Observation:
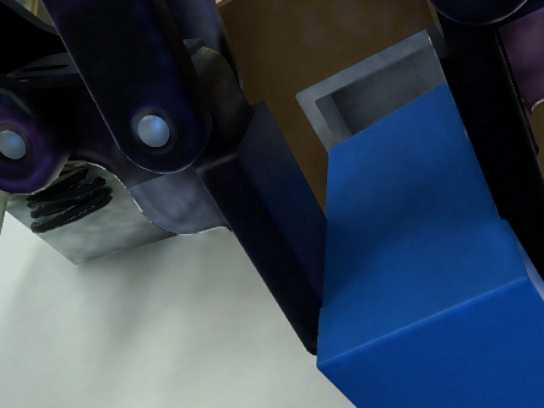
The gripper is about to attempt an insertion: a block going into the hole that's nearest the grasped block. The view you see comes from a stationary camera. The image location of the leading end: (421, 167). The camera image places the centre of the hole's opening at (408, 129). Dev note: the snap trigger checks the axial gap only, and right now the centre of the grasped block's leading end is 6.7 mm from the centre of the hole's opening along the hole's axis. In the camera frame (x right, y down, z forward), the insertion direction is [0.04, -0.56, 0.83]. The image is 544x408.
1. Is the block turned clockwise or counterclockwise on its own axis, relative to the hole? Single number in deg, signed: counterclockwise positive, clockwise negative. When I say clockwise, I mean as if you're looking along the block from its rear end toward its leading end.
+6.7

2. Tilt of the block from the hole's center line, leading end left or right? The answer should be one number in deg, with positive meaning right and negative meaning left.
+1.2

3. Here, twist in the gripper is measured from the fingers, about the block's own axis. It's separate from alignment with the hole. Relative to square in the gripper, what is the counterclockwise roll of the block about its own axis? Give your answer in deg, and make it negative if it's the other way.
+8.6

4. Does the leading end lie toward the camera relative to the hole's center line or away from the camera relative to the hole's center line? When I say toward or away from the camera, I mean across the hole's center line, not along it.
Away

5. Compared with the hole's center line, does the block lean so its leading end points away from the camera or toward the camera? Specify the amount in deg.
Toward, 0.8°

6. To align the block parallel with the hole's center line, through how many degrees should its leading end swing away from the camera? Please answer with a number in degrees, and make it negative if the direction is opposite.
+0.8
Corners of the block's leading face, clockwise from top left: (327, 149), (450, 77), (512, 184), (397, 240)
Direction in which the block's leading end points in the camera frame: [0.06, -0.58, 0.81]
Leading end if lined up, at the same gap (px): (411, 143)
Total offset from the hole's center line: 6.3 mm
